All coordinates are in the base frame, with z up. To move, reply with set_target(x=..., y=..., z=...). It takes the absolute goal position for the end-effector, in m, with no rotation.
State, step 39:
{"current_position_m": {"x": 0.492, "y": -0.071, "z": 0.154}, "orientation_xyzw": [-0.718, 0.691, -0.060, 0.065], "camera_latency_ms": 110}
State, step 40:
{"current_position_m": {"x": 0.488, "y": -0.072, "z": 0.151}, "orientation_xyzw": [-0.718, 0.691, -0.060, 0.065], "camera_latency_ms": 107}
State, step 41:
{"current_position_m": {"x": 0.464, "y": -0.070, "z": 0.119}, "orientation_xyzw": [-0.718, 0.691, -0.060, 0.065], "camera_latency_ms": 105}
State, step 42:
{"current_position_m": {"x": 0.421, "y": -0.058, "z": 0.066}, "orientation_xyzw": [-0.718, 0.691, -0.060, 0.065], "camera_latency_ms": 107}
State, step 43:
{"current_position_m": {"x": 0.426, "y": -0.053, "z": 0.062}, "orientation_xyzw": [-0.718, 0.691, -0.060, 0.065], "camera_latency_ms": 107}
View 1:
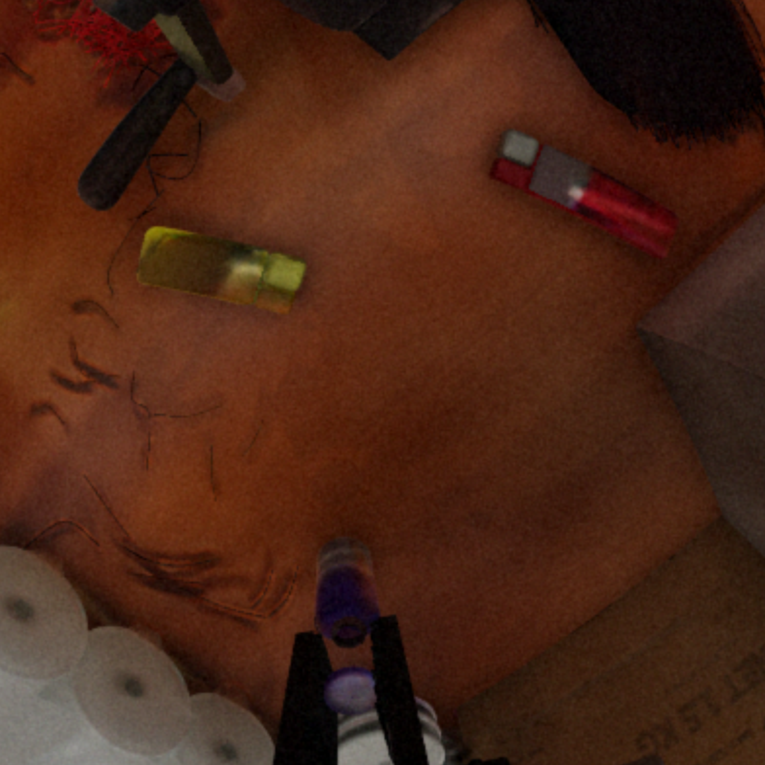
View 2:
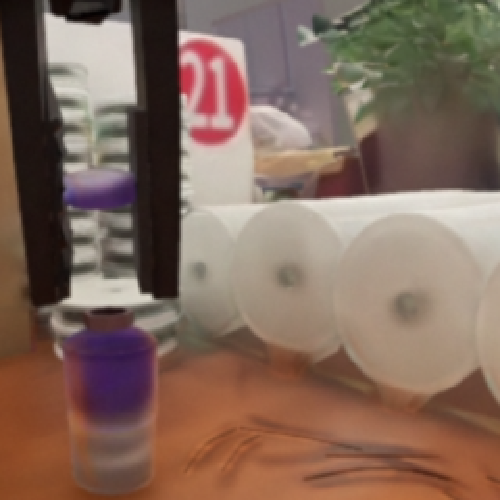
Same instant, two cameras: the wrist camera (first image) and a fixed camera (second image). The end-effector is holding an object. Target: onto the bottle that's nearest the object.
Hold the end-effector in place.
set_target(x=0.426, y=-0.053, z=0.062)

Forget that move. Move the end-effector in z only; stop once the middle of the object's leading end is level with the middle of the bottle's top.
set_target(x=0.426, y=-0.053, z=0.032)
